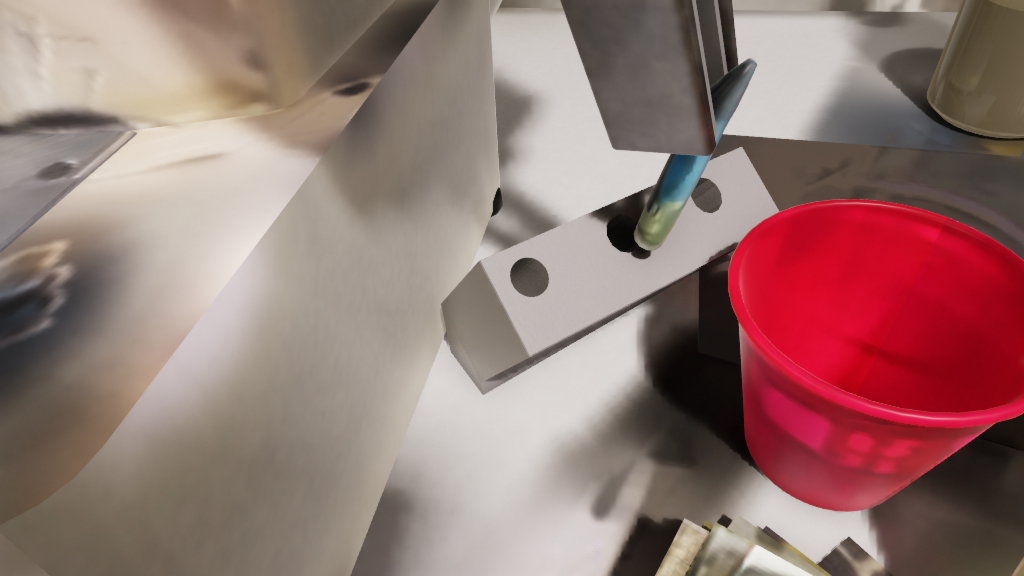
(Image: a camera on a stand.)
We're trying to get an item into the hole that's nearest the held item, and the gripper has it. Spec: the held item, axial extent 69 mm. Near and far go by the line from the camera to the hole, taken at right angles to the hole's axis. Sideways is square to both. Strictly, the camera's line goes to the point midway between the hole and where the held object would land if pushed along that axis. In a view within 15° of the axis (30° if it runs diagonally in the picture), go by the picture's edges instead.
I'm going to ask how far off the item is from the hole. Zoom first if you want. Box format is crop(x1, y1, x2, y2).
crop(600, 130, 780, 310)
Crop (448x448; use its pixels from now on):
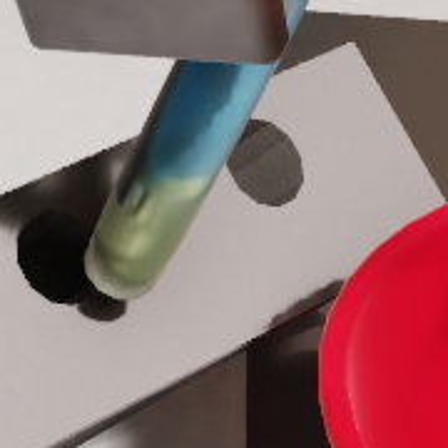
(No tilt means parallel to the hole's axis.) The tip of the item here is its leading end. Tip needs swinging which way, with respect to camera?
Toward the camera.
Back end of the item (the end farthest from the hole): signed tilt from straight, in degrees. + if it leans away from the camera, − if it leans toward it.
-2°
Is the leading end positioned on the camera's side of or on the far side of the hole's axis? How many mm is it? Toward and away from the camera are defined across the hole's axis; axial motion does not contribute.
far side, 0.2 mm
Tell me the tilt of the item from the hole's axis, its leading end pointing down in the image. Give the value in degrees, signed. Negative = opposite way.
17
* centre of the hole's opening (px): [60, 257]
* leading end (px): [119, 267]
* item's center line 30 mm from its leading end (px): [199, 116]
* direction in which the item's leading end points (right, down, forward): [-0.11, 0.48, 0.87]
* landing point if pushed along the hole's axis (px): [86, 290]
